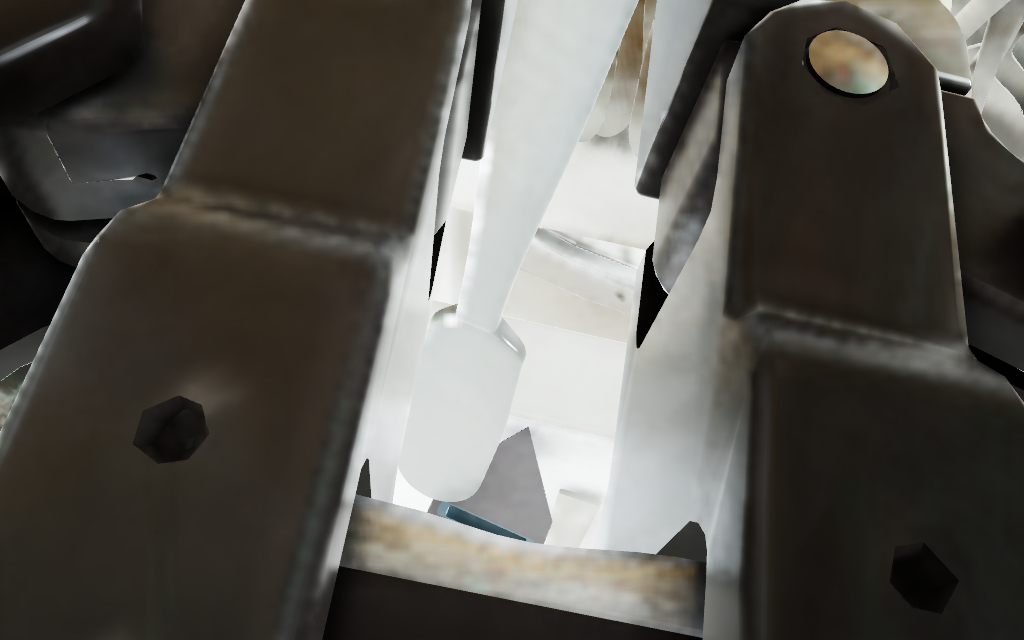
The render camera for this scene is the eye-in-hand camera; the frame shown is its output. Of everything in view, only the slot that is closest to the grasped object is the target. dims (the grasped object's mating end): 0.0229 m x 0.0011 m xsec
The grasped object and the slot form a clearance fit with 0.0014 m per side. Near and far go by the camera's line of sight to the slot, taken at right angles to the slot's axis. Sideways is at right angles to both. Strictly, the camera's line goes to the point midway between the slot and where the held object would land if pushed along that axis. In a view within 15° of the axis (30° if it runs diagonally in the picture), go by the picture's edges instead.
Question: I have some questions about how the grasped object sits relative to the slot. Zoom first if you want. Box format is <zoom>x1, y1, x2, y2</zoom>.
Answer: <zoom>300, 340, 600, 640</zoom>
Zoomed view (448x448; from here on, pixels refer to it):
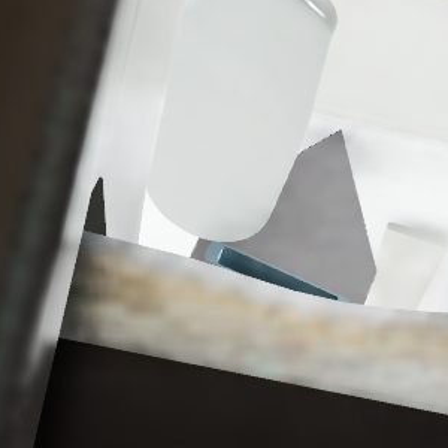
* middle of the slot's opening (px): (277, 280)
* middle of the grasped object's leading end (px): (193, 233)
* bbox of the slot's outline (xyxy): [215, 245, 340, 315]
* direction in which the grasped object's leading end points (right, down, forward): [-0.18, 0.49, 0.85]
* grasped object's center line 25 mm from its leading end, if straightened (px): (207, 187)
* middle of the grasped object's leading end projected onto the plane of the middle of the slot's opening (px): (185, 261)
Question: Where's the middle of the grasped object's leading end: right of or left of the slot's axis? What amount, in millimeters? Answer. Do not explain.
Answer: left, 18 mm
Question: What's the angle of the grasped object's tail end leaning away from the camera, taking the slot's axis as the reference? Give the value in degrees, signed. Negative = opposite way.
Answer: +1
